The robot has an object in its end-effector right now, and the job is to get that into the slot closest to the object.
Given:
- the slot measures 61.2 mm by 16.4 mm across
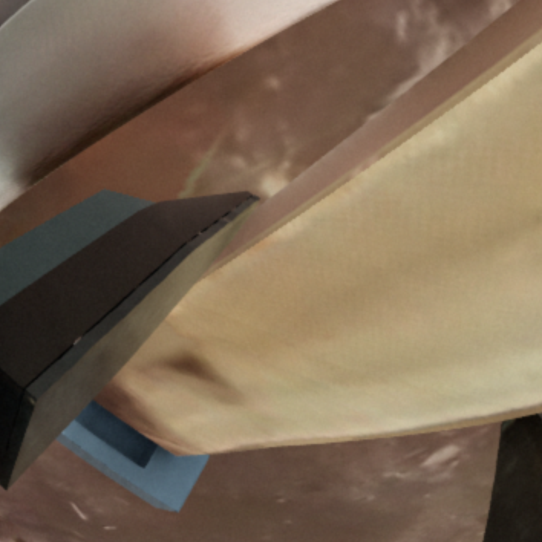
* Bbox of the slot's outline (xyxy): [28, 354, 162, 469]
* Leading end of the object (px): (129,406)
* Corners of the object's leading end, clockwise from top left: (82,352), (191,430), (176,457), (63,378)
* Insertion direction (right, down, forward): [-0.51, 0.42, 0.75]
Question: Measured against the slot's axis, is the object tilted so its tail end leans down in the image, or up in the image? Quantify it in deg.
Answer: 0 degrees
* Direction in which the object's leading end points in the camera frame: [-0.46, 0.42, 0.78]
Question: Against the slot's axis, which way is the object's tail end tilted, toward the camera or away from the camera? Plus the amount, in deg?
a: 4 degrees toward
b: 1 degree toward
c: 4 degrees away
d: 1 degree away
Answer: a
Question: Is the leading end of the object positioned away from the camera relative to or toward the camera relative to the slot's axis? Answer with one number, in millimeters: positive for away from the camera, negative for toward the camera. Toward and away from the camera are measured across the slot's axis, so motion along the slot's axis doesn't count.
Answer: 12.9
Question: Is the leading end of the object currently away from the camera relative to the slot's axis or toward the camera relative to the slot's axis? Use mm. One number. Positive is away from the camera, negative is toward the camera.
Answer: 12.9
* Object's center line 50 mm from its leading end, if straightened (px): (181,394)
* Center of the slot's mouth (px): (97,414)
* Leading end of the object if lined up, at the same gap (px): (101,413)
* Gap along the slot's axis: 5.6 mm
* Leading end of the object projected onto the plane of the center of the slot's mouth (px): (124,407)
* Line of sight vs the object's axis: 18 degrees
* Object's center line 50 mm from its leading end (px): (173,396)
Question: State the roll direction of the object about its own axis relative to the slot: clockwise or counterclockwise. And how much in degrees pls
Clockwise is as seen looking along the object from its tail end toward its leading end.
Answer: Counterclockwise, 1 degree
